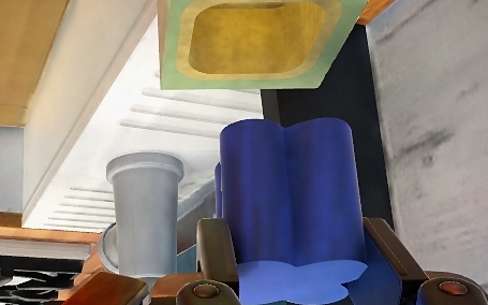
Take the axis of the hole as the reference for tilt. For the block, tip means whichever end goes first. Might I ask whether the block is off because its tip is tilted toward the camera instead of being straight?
No

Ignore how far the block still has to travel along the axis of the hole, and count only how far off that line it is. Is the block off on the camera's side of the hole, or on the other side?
the other side

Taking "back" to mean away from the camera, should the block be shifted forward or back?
forward

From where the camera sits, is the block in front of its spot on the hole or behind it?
behind

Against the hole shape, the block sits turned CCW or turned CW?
CCW

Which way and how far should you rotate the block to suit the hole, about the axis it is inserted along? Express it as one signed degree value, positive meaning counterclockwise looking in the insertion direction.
-3°

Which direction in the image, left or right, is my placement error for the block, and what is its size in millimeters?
Right, 4.6 mm
